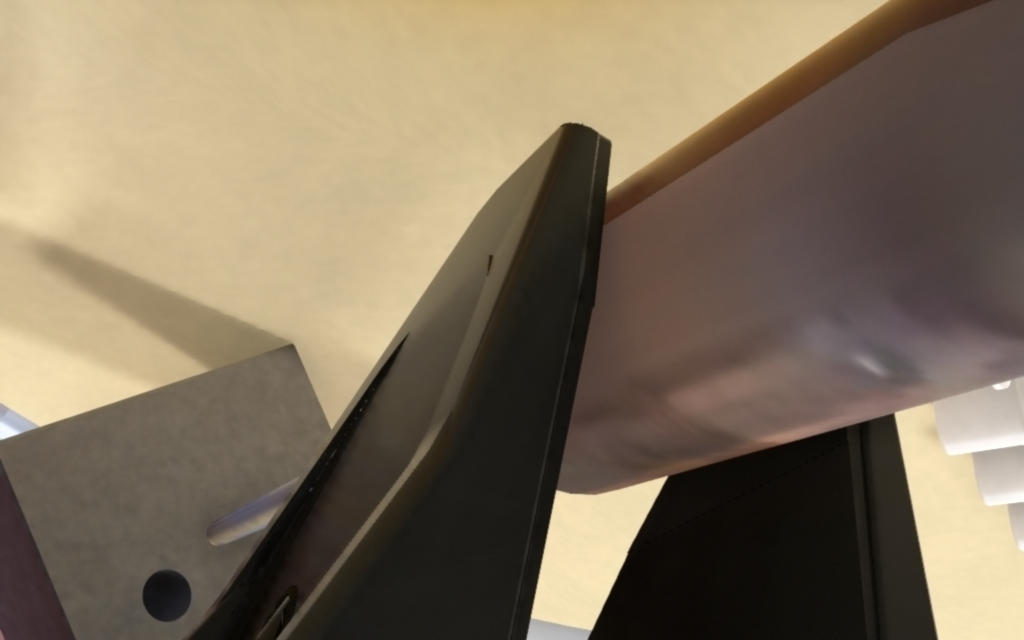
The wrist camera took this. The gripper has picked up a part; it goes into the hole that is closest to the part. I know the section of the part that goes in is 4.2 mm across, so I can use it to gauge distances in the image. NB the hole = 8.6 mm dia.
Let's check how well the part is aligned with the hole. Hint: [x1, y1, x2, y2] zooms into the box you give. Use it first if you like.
[80, 370, 350, 640]
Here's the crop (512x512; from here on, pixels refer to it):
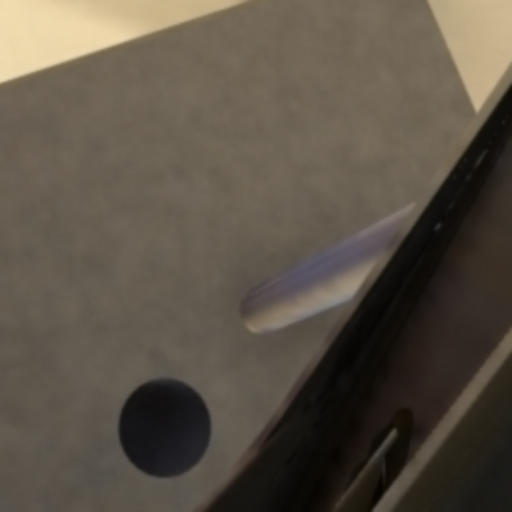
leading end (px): (263, 309)
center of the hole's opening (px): (165, 427)
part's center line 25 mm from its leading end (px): (352, 268)
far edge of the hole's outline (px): (208, 409)
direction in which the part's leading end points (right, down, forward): [-0.48, 0.28, 0.83]
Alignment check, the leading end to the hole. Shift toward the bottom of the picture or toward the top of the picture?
down
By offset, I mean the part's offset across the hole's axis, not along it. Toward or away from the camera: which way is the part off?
Away from the camera
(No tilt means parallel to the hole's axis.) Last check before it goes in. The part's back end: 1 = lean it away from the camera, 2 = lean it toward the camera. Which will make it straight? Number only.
1
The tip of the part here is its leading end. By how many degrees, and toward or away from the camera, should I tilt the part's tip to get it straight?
13 degrees, toward the camera.
